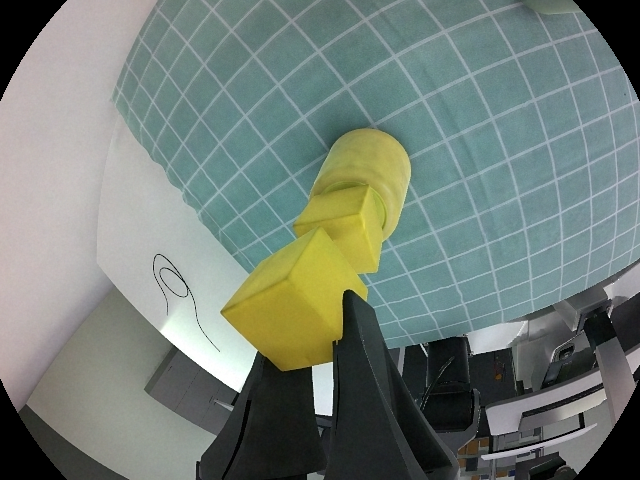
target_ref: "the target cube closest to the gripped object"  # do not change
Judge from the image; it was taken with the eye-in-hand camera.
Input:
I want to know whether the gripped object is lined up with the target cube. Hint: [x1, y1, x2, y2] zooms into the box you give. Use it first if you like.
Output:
[200, 180, 450, 430]
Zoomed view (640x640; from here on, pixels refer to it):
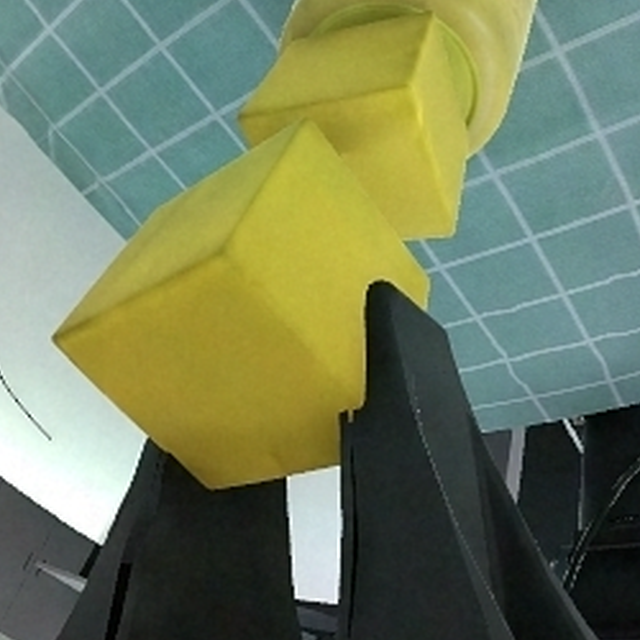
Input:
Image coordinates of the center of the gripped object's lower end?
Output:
[288, 244]
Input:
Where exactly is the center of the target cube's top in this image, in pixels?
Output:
[346, 179]
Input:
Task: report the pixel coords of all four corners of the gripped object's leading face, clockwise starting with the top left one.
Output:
[154, 208], [309, 112], [432, 279], [273, 343]
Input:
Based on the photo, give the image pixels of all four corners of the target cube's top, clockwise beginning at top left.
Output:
[232, 116], [410, 84], [456, 238], [296, 250]
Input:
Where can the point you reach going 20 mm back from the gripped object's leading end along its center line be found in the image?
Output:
[250, 324]
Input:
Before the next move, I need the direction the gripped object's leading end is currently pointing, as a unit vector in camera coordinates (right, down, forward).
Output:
[0.24, -0.44, 0.86]
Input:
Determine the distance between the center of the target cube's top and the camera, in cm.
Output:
11.7 cm
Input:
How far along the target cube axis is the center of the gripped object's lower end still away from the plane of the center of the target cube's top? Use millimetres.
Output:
20.6 mm
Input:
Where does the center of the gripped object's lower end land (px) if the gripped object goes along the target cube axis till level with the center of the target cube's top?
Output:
[322, 171]
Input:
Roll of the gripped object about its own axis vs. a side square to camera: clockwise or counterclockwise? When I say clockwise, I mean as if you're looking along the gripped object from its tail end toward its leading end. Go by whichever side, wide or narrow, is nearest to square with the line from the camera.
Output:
clockwise
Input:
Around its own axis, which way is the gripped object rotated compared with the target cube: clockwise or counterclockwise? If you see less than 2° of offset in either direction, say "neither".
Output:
counterclockwise
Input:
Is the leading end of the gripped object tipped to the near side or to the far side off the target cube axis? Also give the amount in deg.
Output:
9.5° to the far side
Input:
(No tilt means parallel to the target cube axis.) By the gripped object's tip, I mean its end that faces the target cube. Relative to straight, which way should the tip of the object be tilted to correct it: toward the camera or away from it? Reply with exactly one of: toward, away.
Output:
toward
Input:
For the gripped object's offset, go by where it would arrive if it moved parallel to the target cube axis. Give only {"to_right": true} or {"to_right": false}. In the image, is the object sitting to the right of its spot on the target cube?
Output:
{"to_right": false}
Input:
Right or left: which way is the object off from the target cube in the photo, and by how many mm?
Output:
Left, 4.7 mm
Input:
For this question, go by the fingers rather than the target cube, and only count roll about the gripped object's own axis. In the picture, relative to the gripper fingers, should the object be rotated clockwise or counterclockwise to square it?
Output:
It should be rotated clockwise.
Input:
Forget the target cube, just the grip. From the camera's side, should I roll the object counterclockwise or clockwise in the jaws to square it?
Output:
clockwise
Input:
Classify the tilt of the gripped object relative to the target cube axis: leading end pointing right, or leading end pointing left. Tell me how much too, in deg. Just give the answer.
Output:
0.2° left
